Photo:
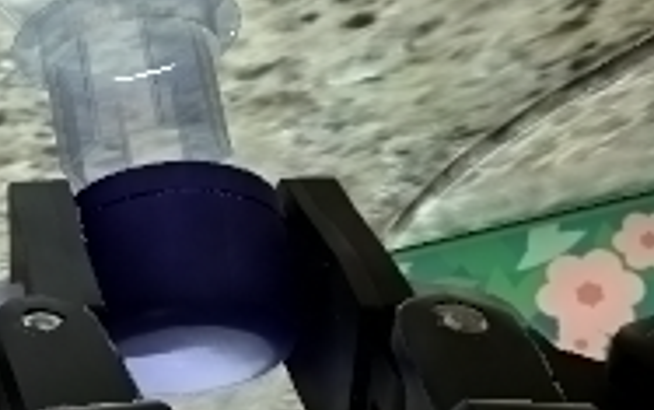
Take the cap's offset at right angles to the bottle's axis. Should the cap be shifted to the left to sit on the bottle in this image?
Yes
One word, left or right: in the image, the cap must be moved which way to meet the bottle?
left
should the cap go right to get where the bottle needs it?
no
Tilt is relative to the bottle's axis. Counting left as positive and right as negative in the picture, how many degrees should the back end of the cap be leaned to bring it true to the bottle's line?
-4°
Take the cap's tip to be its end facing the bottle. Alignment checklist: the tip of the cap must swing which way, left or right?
left
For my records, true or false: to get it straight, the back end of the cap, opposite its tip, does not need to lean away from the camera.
False
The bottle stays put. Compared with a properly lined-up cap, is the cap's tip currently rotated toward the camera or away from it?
The tip is rotated 7° away from the camera.
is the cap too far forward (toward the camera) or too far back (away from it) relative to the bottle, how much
too far forward, 3 mm
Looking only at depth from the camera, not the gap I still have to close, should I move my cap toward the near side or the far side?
Toward the far side.
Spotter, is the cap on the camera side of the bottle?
Yes
